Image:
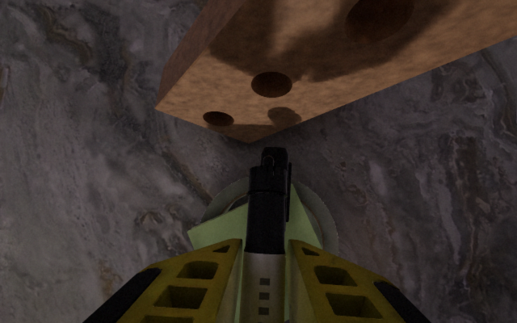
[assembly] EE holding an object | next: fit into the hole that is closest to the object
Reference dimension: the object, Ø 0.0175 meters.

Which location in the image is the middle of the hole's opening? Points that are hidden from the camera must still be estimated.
[271, 85]

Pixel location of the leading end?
[268, 155]

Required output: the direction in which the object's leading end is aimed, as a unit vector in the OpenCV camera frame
[0.05, -0.95, 0.31]

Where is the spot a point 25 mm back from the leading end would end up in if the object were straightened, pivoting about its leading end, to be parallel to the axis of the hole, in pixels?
[266, 212]

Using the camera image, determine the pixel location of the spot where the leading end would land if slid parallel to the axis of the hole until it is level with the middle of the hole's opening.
[271, 83]

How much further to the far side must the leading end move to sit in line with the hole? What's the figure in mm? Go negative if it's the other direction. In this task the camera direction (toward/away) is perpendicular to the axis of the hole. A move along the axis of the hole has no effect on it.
2

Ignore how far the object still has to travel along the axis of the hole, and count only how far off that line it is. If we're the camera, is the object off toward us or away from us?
toward us

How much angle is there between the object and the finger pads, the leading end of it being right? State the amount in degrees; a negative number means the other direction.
-0.1

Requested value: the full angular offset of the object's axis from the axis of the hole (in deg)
0.6°
